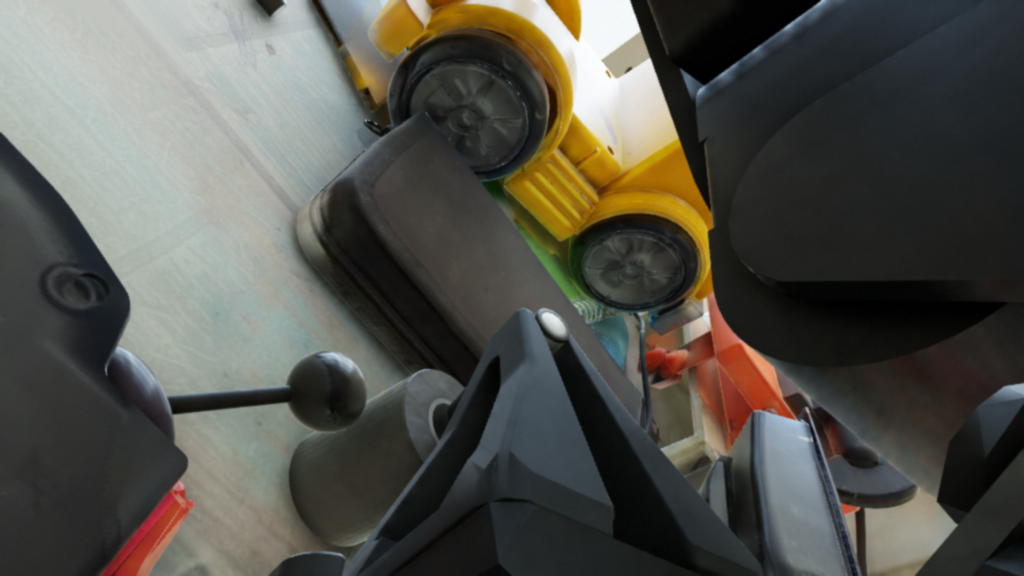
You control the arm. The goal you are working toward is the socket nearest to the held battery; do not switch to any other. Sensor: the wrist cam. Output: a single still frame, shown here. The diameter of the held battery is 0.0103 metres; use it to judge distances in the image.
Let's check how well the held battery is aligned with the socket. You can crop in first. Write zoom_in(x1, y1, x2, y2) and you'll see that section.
zoom_in(380, 360, 510, 490)
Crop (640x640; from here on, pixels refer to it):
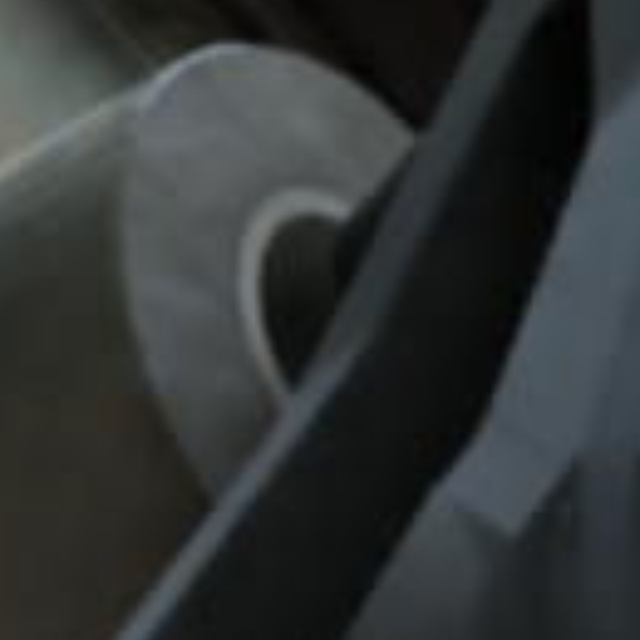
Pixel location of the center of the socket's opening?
(348, 334)
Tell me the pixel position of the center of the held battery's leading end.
(392, 299)
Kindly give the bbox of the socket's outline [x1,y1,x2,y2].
[258, 213, 434, 459]
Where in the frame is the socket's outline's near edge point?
(278, 370)
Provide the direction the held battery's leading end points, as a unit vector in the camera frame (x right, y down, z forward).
[-0.57, 0.64, 0.51]
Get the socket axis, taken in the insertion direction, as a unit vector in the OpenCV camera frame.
[-0.78, 0.47, 0.42]
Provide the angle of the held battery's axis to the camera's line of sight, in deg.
48
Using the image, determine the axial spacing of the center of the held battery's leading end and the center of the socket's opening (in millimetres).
1
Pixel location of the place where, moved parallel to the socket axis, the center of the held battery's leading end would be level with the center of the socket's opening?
(377, 307)
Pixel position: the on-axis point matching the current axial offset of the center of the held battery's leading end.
(363, 326)
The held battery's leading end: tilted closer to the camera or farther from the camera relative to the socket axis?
Farther
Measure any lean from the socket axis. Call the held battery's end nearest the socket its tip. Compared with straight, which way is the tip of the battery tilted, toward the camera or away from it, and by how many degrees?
Away from the camera, 9°
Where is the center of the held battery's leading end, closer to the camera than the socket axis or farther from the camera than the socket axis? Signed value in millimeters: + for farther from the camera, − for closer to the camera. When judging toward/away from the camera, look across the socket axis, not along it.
4
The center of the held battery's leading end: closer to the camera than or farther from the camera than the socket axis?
Farther
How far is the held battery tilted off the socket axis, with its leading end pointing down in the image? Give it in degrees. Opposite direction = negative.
14
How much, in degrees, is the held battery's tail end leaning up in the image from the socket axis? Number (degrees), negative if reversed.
14
